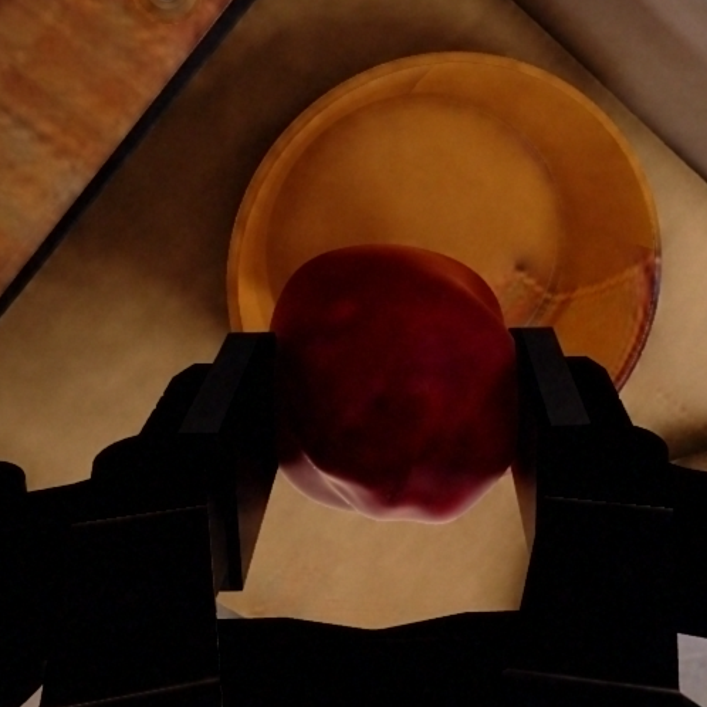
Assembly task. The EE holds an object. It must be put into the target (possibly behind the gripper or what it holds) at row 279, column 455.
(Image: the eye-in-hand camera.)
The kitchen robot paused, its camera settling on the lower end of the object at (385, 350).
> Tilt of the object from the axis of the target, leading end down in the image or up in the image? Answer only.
Up

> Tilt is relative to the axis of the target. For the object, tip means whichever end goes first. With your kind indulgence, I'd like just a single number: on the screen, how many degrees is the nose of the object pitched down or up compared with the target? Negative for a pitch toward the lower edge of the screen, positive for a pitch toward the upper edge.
+3°

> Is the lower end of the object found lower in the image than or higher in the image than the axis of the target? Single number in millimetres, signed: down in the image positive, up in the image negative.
10.3

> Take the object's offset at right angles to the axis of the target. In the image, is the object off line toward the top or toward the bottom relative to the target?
Toward the bottom

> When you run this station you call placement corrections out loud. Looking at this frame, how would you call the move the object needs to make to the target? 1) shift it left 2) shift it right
2

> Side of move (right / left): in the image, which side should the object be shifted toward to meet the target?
Right

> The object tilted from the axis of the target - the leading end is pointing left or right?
Right

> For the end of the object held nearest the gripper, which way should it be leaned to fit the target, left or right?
right

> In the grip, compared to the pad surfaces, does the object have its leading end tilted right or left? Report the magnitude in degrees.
Left, 8 deg

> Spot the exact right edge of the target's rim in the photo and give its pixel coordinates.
(652, 267)

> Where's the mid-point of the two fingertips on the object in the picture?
(393, 401)

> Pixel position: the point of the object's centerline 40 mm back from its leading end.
(418, 451)

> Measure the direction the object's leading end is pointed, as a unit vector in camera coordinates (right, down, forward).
[-0.18, -0.24, 0.96]

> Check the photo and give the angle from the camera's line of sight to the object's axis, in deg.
21 deg

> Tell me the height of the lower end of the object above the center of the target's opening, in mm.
7.6 mm

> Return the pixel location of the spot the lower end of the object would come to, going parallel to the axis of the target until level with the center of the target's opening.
(377, 339)

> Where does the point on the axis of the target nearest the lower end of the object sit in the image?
(466, 288)

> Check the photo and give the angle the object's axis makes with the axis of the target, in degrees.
5 deg
